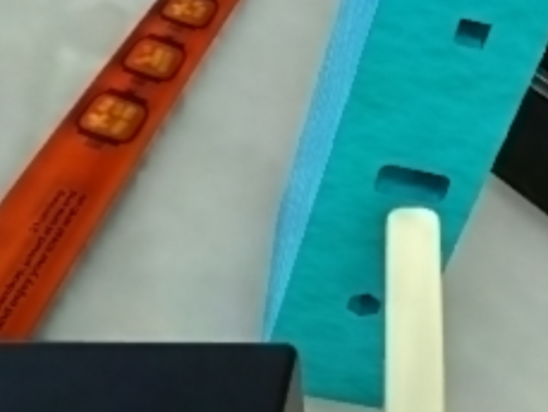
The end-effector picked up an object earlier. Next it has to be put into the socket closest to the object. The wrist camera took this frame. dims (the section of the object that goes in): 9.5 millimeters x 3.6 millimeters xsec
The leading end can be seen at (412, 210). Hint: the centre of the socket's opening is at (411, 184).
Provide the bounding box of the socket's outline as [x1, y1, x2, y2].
[374, 165, 449, 203]
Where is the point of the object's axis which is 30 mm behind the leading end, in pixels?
(414, 382)
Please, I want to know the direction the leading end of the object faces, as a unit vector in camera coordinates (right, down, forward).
[0.01, -0.80, 0.59]
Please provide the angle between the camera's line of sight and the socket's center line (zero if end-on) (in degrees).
45°
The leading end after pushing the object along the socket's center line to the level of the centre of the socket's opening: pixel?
(412, 183)
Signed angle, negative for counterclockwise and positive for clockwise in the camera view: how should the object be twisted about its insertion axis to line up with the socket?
14°
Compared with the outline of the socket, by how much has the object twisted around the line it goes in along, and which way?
Anticlockwise, 14°.
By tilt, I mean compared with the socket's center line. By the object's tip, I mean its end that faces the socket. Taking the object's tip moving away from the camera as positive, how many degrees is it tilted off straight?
-18°
